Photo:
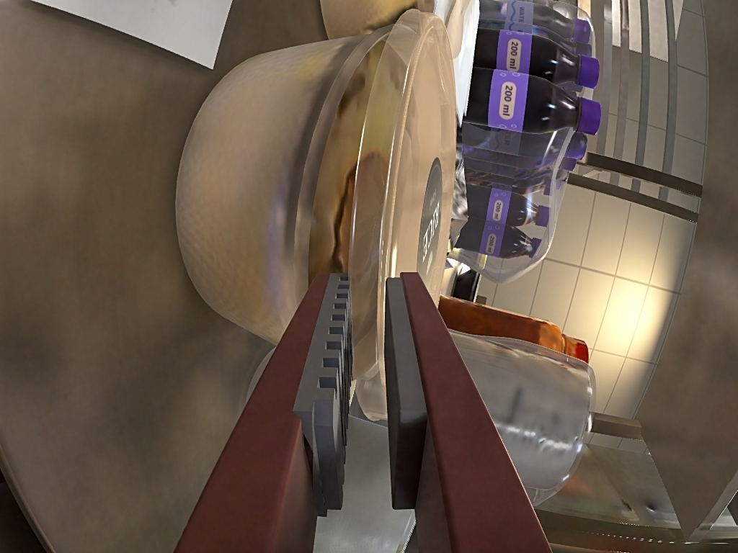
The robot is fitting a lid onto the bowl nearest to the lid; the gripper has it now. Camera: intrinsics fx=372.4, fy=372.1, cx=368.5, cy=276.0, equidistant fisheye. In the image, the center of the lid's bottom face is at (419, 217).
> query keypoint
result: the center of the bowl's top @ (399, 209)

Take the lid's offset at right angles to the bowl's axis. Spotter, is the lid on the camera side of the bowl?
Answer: Yes

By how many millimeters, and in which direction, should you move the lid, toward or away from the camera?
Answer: 8 mm away from the camera

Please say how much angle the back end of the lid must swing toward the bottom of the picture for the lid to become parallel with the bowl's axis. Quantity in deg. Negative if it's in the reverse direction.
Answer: +5

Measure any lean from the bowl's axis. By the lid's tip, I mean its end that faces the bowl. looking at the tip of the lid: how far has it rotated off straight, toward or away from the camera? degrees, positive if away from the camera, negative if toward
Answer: -4°

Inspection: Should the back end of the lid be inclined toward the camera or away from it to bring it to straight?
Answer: The back end should be inclined 4° toward the camera.
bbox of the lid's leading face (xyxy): [347, 9, 444, 421]
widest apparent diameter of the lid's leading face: 414 px
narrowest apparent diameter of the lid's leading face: 89 px
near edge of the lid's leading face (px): (352, 205)
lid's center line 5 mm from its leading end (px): (432, 218)
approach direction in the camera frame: [-0.92, -0.23, 0.32]
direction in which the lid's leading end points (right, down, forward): [-0.95, -0.14, 0.27]
